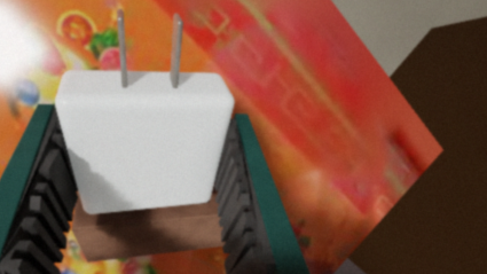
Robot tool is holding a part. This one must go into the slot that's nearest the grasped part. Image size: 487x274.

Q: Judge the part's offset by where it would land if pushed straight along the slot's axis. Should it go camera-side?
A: No.
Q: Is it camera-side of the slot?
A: Yes.
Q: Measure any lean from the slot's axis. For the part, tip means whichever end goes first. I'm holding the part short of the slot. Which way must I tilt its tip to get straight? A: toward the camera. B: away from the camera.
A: B
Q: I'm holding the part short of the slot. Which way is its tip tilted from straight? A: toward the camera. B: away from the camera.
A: A
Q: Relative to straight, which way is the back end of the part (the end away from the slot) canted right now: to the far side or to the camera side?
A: Far side
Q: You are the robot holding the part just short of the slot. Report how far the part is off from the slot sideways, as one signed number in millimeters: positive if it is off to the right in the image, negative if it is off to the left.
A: -2.9 mm
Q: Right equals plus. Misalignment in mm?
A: -2.9 mm
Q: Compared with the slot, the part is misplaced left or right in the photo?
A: Left
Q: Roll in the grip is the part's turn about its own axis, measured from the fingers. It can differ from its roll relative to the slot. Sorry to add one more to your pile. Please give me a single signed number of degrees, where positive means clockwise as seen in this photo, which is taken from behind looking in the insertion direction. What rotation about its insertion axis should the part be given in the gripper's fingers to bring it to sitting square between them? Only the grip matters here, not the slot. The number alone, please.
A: 6
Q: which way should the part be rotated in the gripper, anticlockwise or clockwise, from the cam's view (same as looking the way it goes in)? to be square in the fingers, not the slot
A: clockwise
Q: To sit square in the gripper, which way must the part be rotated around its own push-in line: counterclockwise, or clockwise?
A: It must be rotated clockwise, by 6 degrees.
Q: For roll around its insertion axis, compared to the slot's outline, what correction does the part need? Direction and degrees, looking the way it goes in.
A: Clockwise 2°
